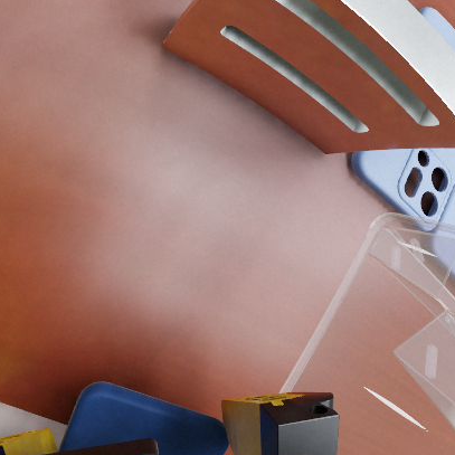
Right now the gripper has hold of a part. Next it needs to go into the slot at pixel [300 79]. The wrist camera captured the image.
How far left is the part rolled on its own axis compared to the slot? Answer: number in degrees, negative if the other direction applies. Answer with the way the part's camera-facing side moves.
+4

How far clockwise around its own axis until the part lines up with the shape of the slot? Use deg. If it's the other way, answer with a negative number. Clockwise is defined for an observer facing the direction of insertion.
+4

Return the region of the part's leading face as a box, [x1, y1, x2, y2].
[99, 377, 228, 430]

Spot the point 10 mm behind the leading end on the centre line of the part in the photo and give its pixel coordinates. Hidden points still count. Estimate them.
x=156, y=422

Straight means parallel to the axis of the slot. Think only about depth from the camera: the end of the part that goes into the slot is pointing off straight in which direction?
Toward the camera

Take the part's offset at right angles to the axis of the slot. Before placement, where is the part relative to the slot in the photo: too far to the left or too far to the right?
It's too far to the right.

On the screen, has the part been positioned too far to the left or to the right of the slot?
It has been positioned too far to the right.

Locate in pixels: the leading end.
x=166, y=404

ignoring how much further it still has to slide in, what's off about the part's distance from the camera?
it's too far

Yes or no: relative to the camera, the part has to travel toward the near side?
Yes

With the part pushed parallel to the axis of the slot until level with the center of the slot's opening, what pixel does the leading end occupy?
x=324, y=105

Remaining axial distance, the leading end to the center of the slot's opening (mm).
152.1 mm
